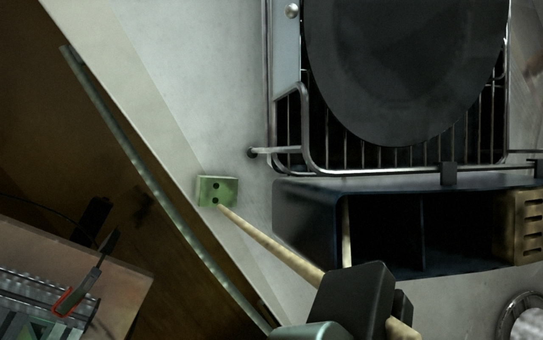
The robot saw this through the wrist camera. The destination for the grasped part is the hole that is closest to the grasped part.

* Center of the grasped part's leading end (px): (219, 206)
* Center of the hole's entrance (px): (215, 200)
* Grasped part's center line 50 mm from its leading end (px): (231, 215)
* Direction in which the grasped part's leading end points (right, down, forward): [-0.34, -0.03, 0.94]
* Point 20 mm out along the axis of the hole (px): (218, 202)
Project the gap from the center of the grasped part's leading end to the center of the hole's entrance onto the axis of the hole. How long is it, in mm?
Can't tell exactly when looking along the axis: about 33 to 69 mm. A side view would settle it.
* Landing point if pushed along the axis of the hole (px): (211, 200)
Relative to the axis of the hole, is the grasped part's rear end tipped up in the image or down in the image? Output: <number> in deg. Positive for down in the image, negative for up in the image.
0
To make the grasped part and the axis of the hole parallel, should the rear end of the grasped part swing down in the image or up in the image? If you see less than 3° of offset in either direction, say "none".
none
